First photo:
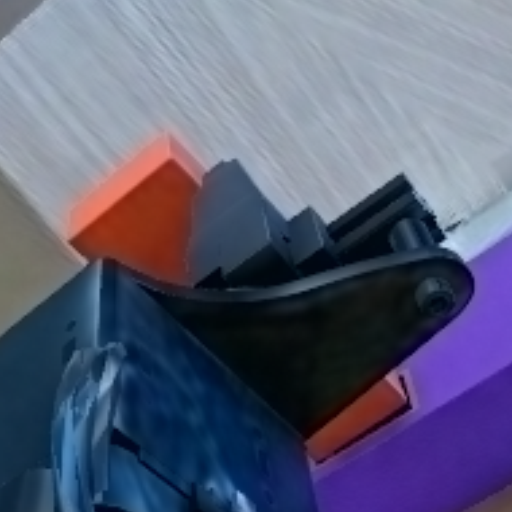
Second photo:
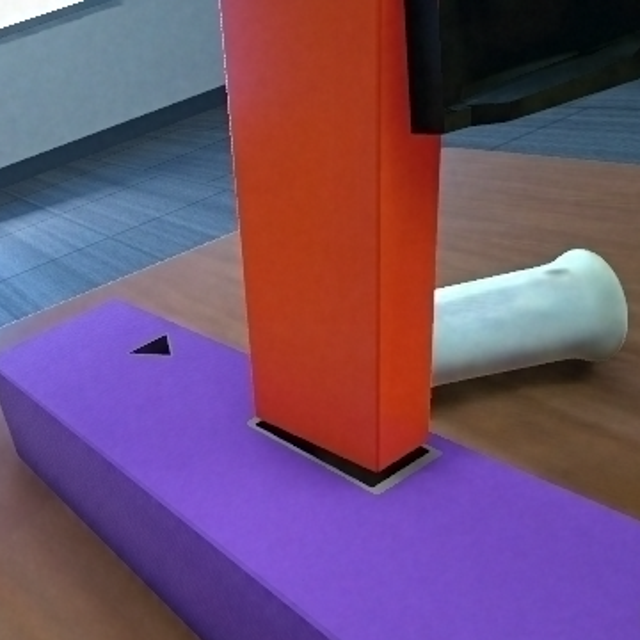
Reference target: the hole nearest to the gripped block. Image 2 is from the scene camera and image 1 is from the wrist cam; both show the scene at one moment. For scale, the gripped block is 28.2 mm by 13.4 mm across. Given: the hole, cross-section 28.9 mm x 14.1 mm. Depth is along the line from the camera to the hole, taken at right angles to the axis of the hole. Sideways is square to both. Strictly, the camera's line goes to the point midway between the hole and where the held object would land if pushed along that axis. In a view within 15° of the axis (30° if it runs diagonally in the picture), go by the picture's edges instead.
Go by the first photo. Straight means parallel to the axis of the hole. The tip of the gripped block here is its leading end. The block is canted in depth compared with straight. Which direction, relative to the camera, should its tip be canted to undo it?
Toward the camera
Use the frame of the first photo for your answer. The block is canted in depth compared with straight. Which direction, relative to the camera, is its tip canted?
Away from the camera
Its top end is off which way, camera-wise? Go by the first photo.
Toward the camera.
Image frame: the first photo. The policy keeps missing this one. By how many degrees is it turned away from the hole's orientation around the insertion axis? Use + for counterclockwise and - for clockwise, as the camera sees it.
3.5°
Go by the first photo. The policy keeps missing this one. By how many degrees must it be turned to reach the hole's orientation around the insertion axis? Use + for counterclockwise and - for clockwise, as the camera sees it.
-3.5°
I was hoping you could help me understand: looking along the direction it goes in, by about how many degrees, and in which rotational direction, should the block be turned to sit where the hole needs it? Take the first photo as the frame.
3.5° clockwise
